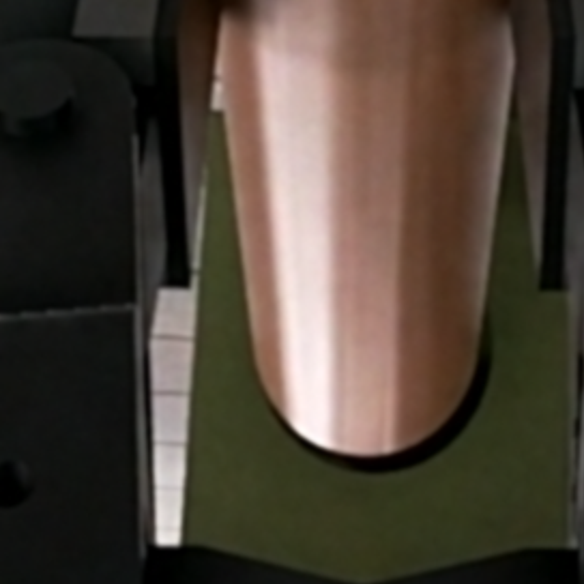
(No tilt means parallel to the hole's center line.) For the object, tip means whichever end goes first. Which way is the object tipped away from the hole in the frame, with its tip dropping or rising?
dropping

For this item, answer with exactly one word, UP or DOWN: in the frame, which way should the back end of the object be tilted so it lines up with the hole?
DOWN

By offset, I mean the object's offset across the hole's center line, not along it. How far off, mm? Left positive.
-1.2 mm

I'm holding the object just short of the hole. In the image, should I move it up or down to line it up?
up

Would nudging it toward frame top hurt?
No

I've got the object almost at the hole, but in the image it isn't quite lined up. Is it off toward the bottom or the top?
bottom

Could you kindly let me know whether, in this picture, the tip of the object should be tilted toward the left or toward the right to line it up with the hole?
The tip should be tilted toward the right.

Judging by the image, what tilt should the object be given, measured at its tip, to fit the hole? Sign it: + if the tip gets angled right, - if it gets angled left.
7°
